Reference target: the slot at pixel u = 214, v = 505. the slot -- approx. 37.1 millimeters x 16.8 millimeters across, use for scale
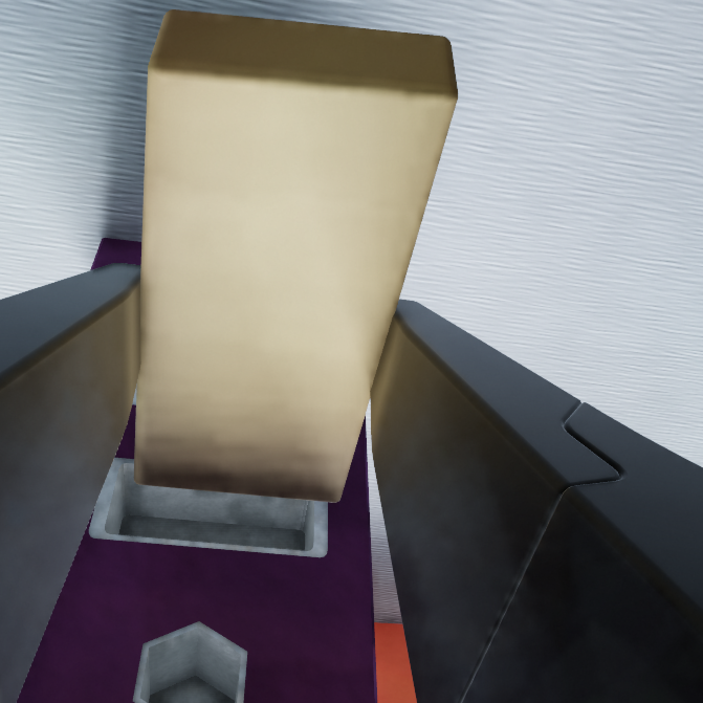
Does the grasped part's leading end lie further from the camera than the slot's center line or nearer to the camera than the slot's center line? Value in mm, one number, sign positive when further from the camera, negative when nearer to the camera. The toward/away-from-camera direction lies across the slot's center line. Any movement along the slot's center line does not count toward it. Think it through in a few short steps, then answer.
Leading end at (241, 466), slot at (214, 505)
Gap along the axis ≈ 24.8 mm
Pushed straight in, it lands at (231, 561)
Its miss has a component of 54.4 px nearer to the camera
Scale that way ≈ 4.51 px/mm
Offset = 54.4 / 4.51 = 12.1 mm
Final answer: -12.1
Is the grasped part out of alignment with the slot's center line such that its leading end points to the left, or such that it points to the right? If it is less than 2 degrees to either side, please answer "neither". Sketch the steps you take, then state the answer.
Leading end at (241, 466)
50 mm back along its center line: (262, 199)
If it were straight, that would be at (269, 171)
The difference has a component of 5.5 px to the left
At about 9.11 px/mm, that's 5.5 / 9.11 = 0.6 mm
Its rear end leans asin(0.6 / 50) = 1° that way, so its leading end points to the right
Final answer: neither
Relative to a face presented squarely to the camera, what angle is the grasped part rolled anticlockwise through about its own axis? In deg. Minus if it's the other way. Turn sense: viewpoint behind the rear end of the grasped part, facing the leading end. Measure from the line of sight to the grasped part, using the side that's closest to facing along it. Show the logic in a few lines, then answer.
Across its leading end, its midline runs from (139, 456) to (340, 475)
Square to the camera, that would run from (138, 459) to (340, 473)
So it's rolled about 2° clockwise
Final answer: -2
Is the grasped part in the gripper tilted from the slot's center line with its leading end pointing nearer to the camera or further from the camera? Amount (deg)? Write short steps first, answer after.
Leading end at (241, 466)
50 mm back along its center line: (262, 199)
If it were straight, that would be at (269, 171)
The difference has a component of 26.5 px nearer to the camera
At about 4.57 px/mm, that's 26.5 / 4.57 = 5.8 mm
Its rear end leans asin(5.8 / 50) = 7° that way, so its leading end points further from the camera
Final answer: 7 degrees further
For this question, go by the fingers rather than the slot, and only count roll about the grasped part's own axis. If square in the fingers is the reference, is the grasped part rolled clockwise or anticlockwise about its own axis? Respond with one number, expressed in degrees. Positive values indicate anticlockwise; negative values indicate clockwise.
0
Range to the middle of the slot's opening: 15.6 cm
